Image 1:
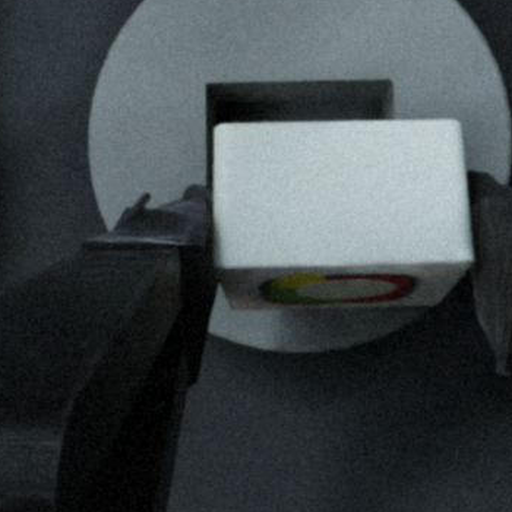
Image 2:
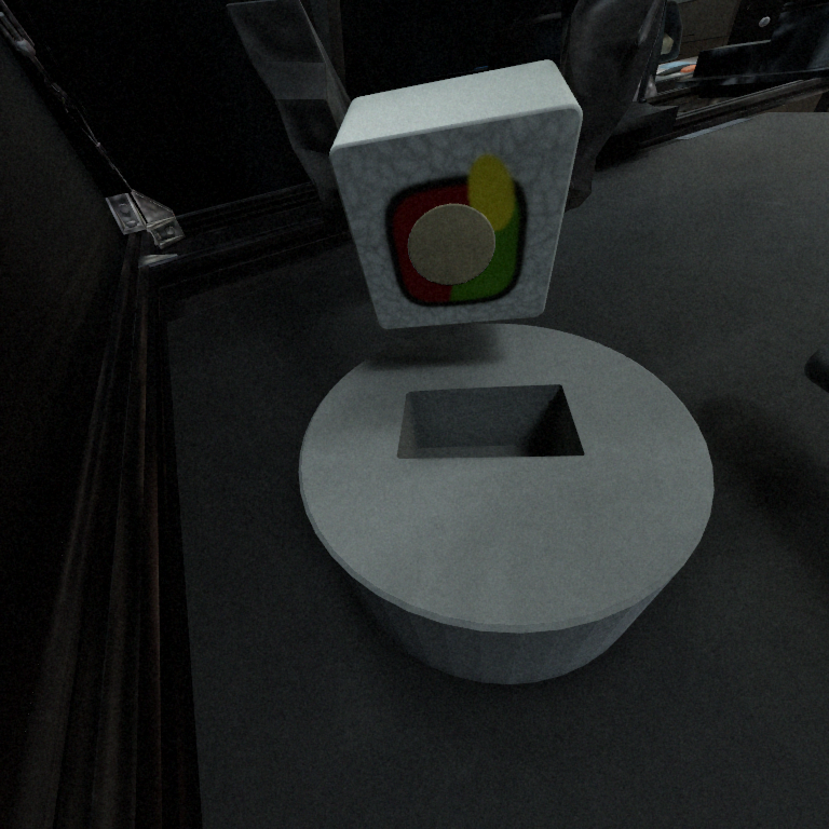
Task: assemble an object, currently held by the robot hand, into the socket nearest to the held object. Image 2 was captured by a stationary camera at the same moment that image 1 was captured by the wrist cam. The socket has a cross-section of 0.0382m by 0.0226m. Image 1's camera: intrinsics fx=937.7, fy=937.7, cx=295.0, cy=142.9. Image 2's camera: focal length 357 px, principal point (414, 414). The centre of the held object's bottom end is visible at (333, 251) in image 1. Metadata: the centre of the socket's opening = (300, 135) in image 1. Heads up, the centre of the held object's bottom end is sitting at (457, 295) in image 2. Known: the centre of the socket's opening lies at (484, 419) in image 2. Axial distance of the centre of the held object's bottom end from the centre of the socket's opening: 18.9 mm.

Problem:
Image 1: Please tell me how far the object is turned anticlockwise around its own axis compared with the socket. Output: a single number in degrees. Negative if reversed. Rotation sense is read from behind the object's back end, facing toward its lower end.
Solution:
0
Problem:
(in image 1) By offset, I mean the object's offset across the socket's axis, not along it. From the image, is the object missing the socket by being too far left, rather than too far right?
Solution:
No
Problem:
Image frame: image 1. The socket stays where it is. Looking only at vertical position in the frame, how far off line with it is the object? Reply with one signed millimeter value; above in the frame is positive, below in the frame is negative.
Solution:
-23.6 mm
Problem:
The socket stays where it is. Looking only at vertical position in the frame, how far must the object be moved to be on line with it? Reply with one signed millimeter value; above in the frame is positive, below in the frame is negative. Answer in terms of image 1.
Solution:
+23.6 mm
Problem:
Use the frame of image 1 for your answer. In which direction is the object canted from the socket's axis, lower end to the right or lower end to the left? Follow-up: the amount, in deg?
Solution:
0 degrees
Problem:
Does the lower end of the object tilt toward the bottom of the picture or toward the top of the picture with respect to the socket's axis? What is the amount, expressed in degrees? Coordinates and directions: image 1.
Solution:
Down, 12 degrees
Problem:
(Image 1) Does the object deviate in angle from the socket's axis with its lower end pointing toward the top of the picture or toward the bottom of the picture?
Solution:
Down
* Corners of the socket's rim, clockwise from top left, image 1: (205, 83), (392, 79), (397, 189), (206, 193)
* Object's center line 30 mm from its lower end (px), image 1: (342, 204)
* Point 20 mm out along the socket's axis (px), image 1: (301, 120)
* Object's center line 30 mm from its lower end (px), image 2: (448, 152)
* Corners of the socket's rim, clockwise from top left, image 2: (406, 391), (561, 383), (585, 455), (396, 459)
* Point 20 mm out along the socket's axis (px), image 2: (484, 344)
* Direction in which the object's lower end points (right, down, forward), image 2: [0.15, 0.56, 0.82]
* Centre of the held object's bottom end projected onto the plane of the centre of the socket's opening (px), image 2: (461, 359)
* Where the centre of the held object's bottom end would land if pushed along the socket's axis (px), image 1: (328, 252)
